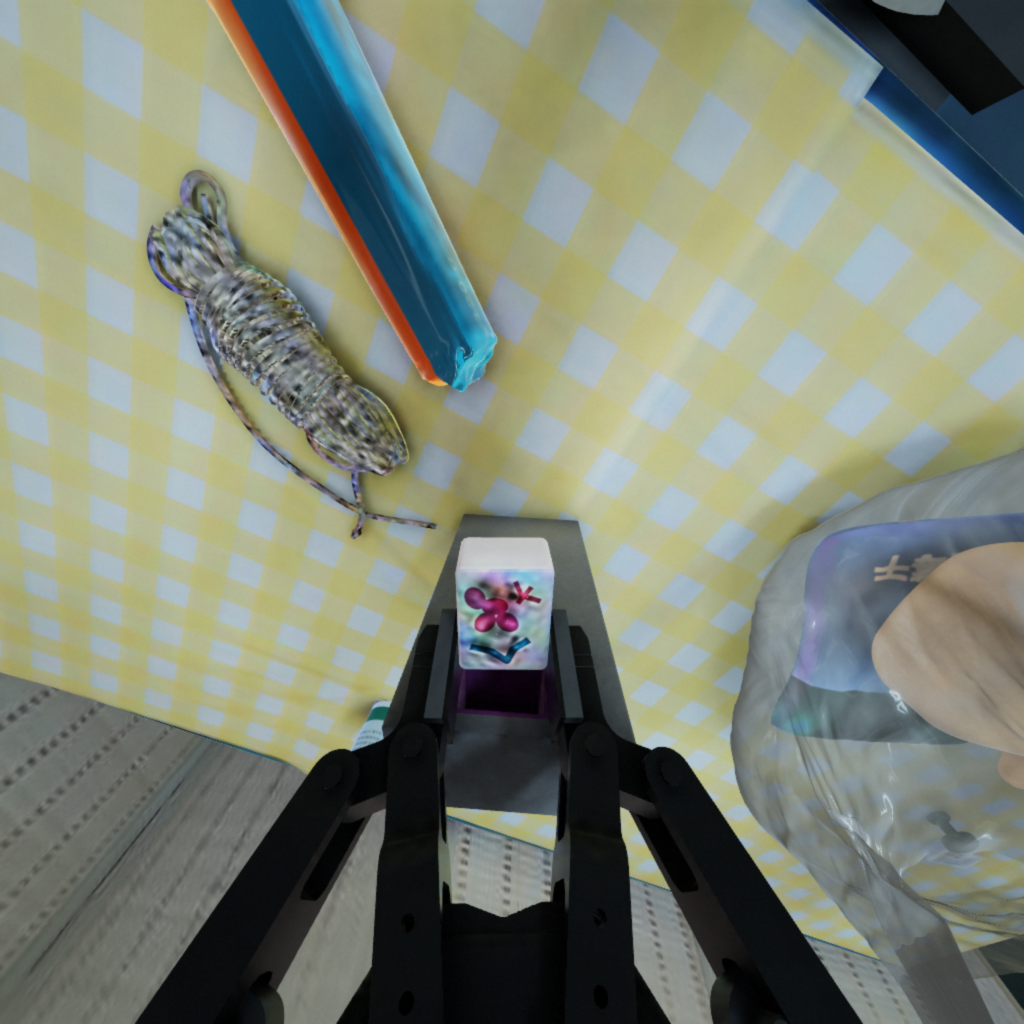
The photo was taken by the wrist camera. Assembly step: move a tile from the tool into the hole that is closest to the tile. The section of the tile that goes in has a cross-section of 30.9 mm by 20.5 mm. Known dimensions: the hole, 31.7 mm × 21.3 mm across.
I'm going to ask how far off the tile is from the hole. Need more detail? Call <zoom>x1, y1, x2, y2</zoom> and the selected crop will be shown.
<zoom>380, 510, 660, 790</zoom>
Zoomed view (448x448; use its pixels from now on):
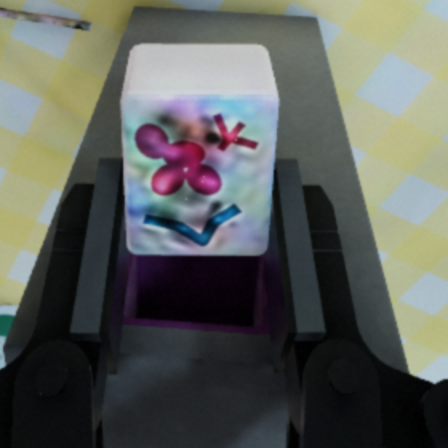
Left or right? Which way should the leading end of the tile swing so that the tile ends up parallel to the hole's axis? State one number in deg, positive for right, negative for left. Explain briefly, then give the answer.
Leading end at [197, 222]
30 mm back along its center line: [201, 117]
If it were straight, that would be at [201, 118]
The difference has a component of 0.5 px left
At about 4.77 px/mm, that's 0.5 / 4.77 = 0.1 mm
Its back end leans asin(0.1 / 30) = 0° that way
Final answer: 0
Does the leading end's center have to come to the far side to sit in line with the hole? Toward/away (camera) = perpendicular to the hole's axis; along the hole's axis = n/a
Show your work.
Leading end at [197, 222], hole at [195, 280]
Gap along the axis ≈ 15.0 mm
Pushed straight in, it lands at [195, 267]
Its miss has a component of 13.1 px to the far side
Scale that way ≈ 3.59 px/mm
Offset = 13.1 / 3.59 = 3.6 mm
Final answer: no
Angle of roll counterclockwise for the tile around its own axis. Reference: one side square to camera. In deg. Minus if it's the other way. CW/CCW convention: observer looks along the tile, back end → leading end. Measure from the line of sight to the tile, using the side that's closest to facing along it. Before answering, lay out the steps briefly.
Across its leading end, its midline runs from [131, 222] to [261, 223]
Square to the camera, that would run from [131, 220] to [262, 225]
So it's rolled about 2° counterclockwise
Final answer: 2
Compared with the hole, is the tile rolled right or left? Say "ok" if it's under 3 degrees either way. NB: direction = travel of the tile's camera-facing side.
right
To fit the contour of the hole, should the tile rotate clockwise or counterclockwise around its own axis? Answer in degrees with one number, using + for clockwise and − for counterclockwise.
4
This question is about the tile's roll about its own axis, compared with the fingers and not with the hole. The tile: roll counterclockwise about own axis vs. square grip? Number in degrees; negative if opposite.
0
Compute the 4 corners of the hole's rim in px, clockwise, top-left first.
[136, 239], [260, 248], [263, 327], [121, 317]
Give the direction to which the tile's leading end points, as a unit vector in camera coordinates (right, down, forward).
[-0.04, 0.90, 0.43]
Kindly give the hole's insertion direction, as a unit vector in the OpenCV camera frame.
[-0.04, 0.90, 0.44]
